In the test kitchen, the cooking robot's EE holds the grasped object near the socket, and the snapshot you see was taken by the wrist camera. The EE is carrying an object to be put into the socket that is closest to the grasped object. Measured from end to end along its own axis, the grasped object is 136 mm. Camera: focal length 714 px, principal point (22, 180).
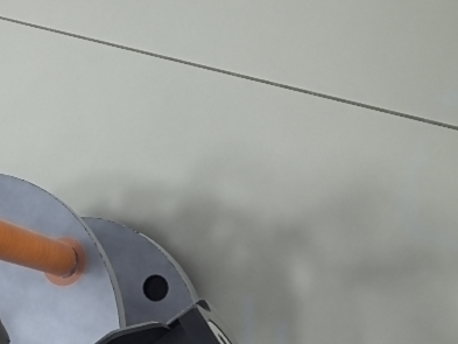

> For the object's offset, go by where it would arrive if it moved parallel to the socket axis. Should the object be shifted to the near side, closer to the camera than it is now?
No
